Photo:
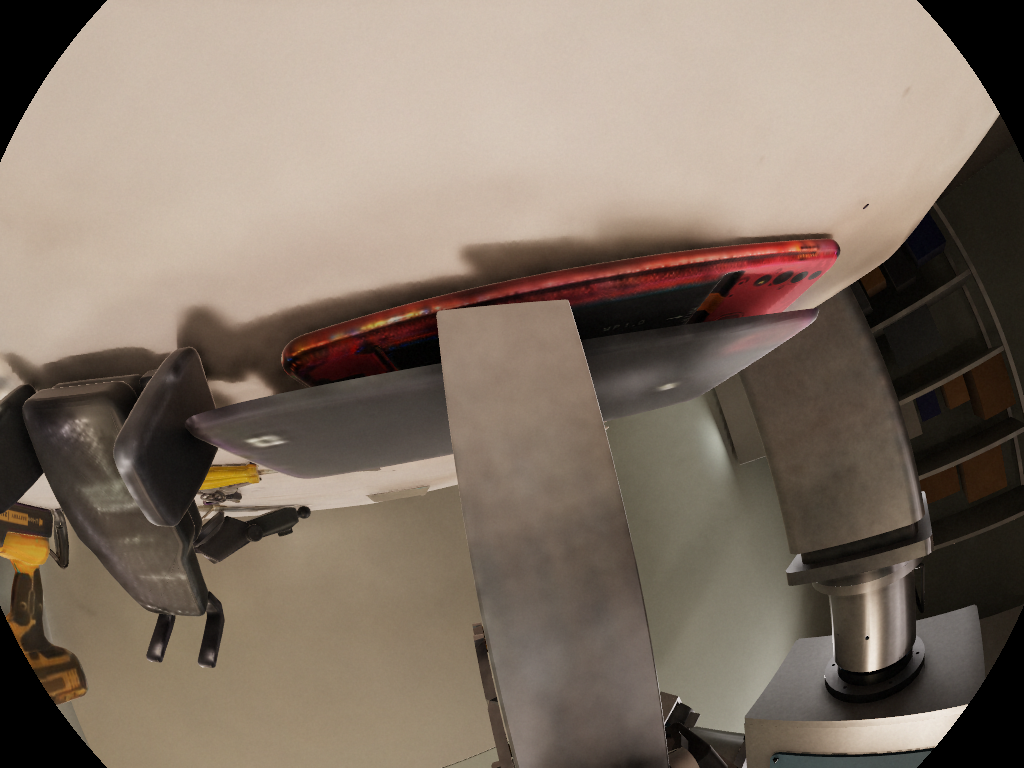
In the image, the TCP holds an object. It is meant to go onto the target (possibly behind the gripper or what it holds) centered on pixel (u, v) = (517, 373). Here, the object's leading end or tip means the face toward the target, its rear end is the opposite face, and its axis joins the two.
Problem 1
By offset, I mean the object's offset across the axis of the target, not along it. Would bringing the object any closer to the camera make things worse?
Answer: Yes
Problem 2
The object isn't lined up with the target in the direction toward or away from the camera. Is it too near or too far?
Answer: Too near
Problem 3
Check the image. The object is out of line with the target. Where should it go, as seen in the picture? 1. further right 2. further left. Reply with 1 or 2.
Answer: 2
